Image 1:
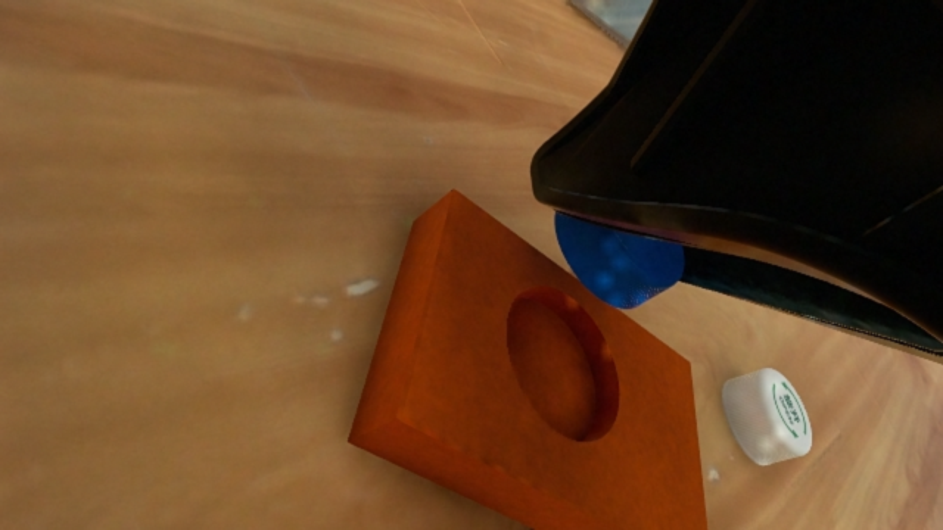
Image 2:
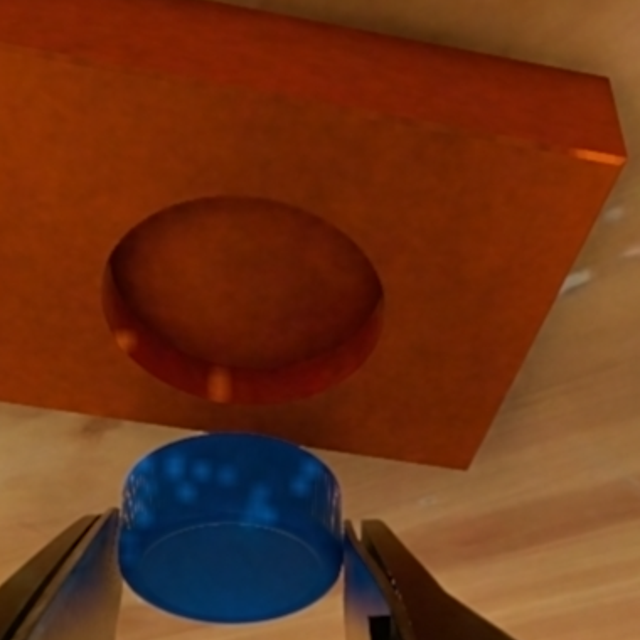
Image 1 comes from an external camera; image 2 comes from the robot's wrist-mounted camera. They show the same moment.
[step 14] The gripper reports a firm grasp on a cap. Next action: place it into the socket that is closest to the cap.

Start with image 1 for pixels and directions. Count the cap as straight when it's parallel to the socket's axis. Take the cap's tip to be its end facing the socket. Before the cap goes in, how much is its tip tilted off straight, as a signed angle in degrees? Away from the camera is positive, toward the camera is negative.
+3°
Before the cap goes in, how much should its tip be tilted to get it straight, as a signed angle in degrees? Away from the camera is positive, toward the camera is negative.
-3°
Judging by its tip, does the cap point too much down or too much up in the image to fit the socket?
down
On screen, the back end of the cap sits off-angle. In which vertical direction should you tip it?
Down
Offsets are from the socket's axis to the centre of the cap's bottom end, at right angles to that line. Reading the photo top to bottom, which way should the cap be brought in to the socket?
Toward the bottom
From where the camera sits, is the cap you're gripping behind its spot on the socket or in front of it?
Behind
